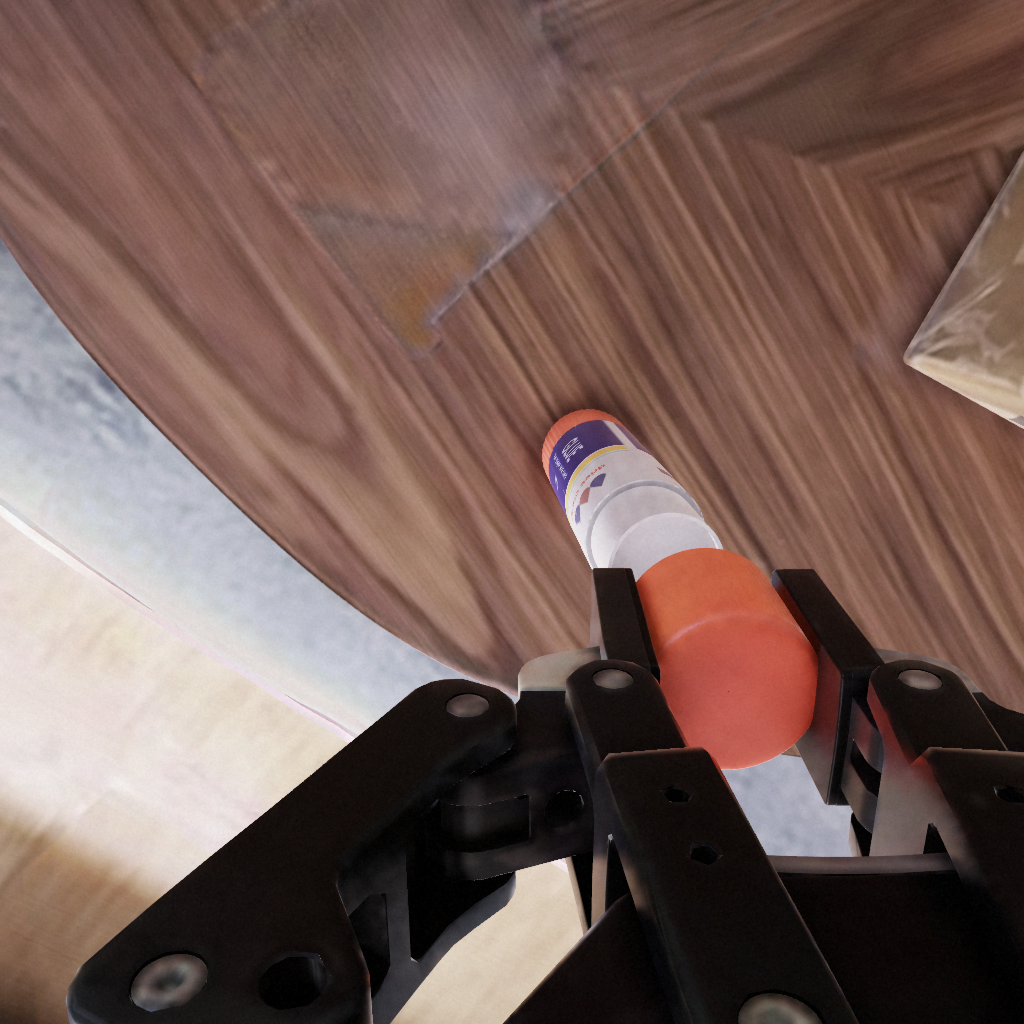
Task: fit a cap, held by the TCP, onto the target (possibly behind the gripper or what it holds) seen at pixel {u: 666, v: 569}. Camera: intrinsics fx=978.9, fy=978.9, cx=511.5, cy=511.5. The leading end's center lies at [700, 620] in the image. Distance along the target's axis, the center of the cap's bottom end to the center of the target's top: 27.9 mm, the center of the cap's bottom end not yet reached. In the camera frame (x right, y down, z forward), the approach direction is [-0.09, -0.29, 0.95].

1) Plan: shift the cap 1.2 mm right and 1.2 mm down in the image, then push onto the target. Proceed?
No. Swing the cap's rear end 4° right, pivoting on its leading end. Then make that move, and guide it straight on.
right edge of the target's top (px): [726, 568]
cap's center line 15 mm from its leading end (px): [718, 661]
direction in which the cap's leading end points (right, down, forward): [-0.01, -0.32, 0.95]
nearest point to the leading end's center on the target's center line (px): [706, 627]
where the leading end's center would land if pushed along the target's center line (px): [661, 564]
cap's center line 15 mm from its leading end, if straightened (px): [726, 659]
